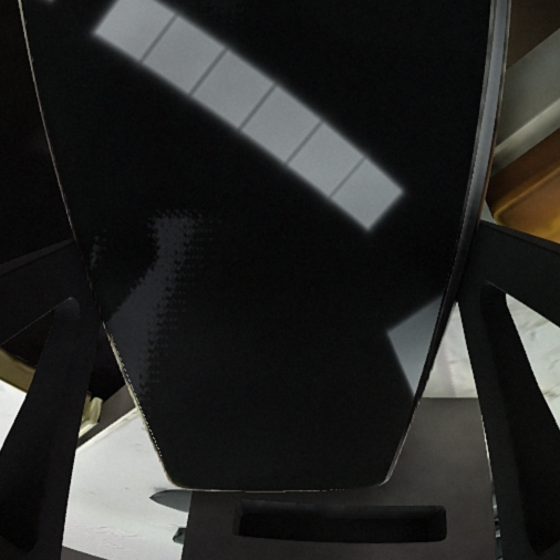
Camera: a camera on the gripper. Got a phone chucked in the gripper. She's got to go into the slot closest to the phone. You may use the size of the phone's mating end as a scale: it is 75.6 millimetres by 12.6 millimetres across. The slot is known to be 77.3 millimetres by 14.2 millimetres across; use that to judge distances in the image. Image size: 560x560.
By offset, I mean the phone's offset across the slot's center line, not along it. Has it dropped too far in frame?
No
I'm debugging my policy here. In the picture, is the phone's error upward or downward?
Upward
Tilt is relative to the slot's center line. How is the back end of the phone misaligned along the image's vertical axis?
Tilted up
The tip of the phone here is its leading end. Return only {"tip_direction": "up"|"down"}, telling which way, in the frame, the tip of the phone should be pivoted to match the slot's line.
{"tip_direction": "up"}
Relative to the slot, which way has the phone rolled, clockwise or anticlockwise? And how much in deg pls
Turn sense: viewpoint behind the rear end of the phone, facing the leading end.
anticlockwise, 5°
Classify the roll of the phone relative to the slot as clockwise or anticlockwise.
anticlockwise
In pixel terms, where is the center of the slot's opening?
(342, 523)
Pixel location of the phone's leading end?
(280, 478)
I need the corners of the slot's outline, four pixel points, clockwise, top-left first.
(236, 498), (445, 504), (447, 541), (231, 535)
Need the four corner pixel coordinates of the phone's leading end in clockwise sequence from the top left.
(183, 462), (378, 459), (382, 488), (179, 491)
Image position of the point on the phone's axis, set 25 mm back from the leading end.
(279, 441)
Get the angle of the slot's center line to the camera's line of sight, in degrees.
13°
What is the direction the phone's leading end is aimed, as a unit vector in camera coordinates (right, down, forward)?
[0.04, 0.78, 0.63]
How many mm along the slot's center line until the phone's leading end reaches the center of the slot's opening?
Hard to tell when looking along the axis: probably 3 to 20 mm. A side view would settle it.
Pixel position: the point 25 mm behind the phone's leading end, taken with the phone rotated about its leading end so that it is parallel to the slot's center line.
(280, 454)
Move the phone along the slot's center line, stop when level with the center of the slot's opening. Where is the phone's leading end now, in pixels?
(280, 484)
